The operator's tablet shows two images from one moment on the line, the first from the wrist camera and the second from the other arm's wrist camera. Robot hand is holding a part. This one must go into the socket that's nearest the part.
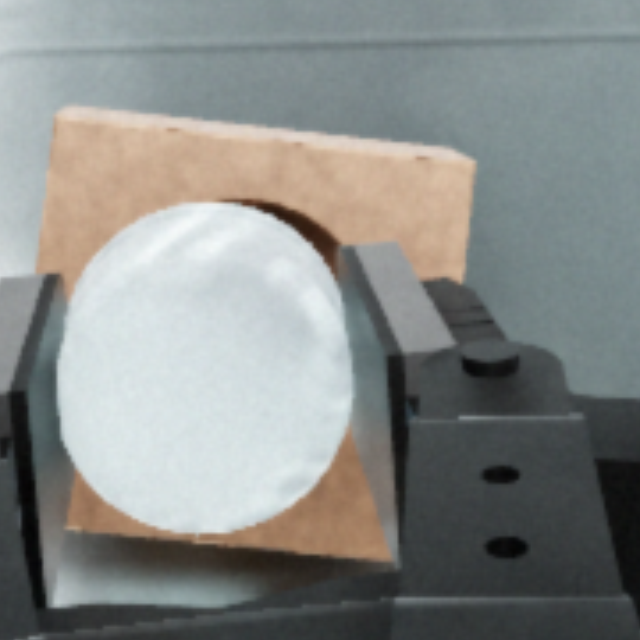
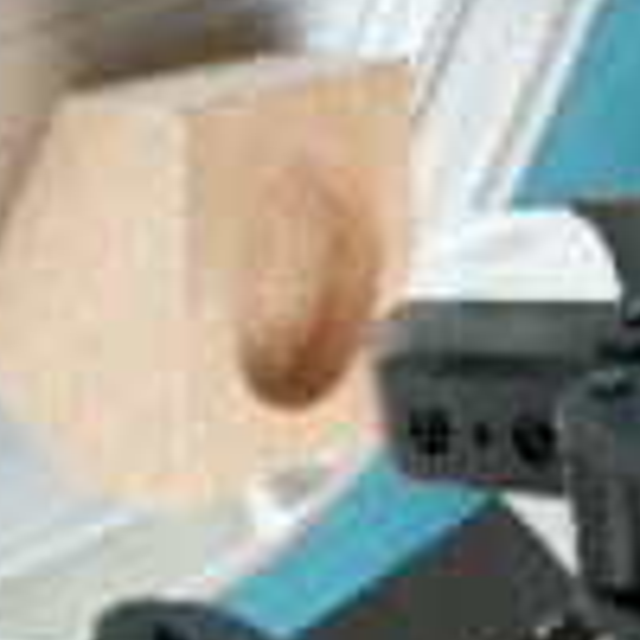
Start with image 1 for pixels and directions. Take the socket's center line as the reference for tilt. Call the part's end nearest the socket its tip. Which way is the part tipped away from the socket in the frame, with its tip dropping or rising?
rising

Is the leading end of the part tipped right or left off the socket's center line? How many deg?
left, 2°

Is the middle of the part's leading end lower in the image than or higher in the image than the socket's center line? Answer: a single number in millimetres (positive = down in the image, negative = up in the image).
-5.7

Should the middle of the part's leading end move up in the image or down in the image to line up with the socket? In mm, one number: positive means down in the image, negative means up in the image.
5.7

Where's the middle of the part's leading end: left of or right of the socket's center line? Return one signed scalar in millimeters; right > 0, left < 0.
-4.2

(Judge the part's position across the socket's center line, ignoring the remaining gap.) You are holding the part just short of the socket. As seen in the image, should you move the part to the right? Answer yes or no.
Yes

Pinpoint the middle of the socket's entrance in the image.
(237, 338)

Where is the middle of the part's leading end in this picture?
(205, 336)

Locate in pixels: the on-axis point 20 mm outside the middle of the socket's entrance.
(241, 376)

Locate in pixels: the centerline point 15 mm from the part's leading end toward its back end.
(209, 388)

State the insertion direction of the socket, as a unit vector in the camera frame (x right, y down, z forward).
[-0.04, 0.04, 1.00]

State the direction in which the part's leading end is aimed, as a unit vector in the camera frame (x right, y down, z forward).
[-0.07, -0.10, 0.99]

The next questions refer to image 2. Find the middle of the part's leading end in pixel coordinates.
(466, 336)

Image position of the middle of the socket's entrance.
(310, 279)

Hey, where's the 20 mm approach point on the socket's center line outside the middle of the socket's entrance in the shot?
(423, 299)

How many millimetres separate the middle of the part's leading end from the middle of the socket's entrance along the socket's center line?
24.4 mm

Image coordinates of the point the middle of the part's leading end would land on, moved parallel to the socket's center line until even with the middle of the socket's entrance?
(328, 309)

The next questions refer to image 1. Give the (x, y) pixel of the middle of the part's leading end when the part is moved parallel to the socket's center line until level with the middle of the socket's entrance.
(205, 295)

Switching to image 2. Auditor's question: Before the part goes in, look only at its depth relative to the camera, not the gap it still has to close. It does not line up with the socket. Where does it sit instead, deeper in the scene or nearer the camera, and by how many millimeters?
Deeper in the scene, 6.0 mm

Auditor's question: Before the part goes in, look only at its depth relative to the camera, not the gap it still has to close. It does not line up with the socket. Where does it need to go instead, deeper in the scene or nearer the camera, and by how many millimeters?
Nearer the camera, 6.0 mm
